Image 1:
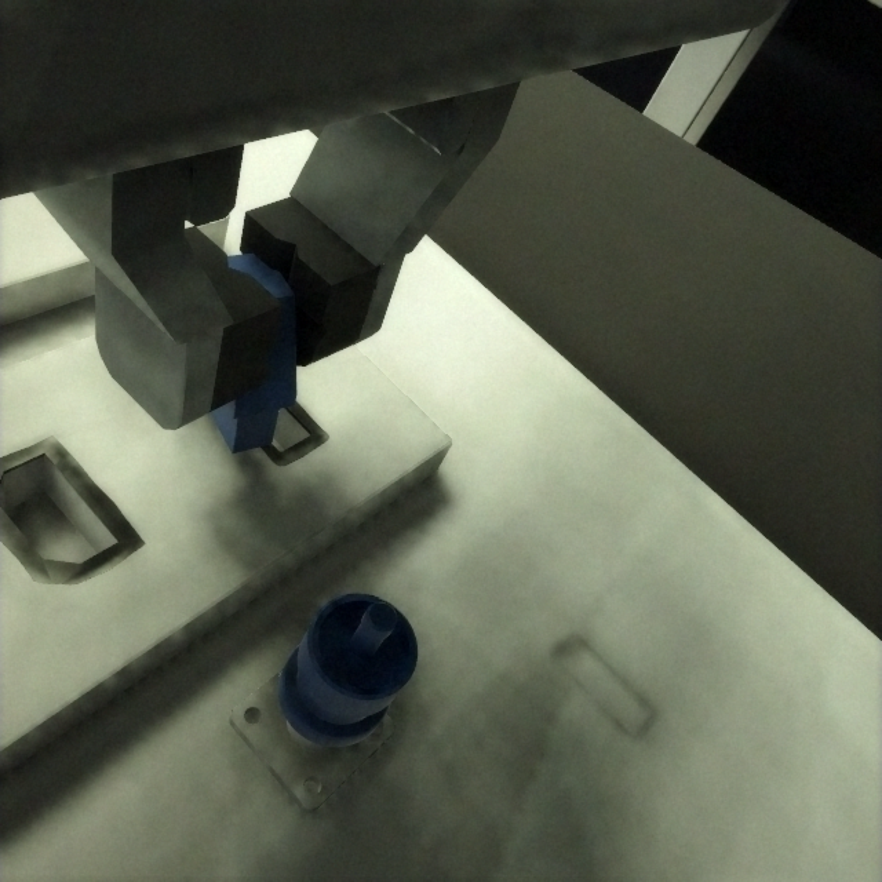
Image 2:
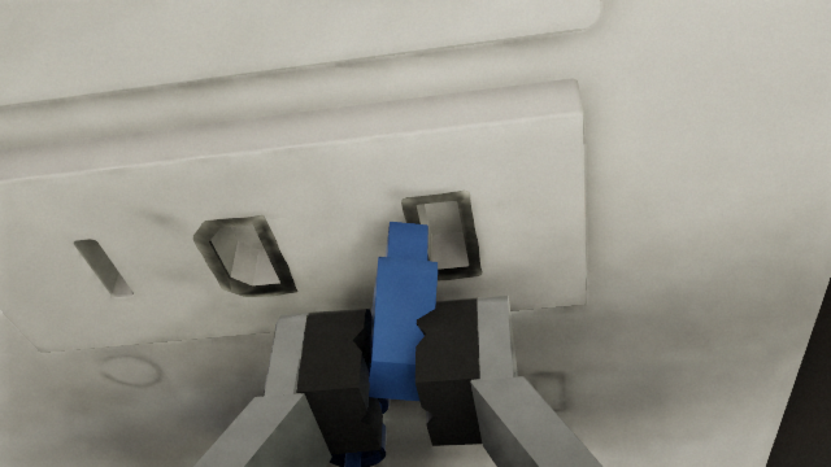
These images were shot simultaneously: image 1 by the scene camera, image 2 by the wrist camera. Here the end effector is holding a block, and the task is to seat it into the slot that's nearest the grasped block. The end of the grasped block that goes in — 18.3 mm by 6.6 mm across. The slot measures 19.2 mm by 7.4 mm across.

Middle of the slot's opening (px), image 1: (259, 404)
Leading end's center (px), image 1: (228, 407)
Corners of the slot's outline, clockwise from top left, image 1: (205, 375), (240, 359), (313, 434), (280, 453)
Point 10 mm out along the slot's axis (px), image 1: (271, 364)
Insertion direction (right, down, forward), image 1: [-0.34, 0.60, 0.72]
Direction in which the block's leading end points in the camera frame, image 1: [-0.29, 0.65, 0.70]
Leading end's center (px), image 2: (403, 259)
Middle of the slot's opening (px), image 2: (443, 238)
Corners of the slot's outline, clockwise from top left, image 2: (414, 204), (457, 200), (470, 269), (431, 273)
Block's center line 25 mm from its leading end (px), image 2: (398, 375)
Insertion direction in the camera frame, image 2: [0.01, -0.75, 0.66]
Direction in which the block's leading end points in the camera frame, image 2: [0.02, -0.70, 0.71]
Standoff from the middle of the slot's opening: 4 mm
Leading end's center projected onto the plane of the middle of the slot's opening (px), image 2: (403, 242)
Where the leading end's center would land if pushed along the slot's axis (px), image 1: (225, 422)
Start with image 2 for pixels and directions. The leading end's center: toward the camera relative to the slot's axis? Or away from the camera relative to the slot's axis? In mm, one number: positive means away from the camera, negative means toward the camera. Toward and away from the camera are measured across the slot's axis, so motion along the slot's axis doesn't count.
1
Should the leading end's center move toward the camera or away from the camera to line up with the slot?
Toward
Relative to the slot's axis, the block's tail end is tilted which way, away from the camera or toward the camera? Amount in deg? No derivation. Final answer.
Toward, 4.4 deg
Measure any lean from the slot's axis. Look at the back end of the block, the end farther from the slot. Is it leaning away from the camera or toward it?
Toward it
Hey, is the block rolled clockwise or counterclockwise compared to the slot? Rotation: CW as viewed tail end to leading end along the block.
Clockwise
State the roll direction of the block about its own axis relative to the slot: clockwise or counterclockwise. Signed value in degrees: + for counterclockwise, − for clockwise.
-16.2
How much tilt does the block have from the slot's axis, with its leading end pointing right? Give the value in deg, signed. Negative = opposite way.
0.5
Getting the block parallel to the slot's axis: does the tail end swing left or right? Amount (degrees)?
Right, 0.5 deg
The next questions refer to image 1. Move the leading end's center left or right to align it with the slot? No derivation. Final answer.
Right
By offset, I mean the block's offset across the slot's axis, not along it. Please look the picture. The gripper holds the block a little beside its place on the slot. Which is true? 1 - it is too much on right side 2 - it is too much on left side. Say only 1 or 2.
2
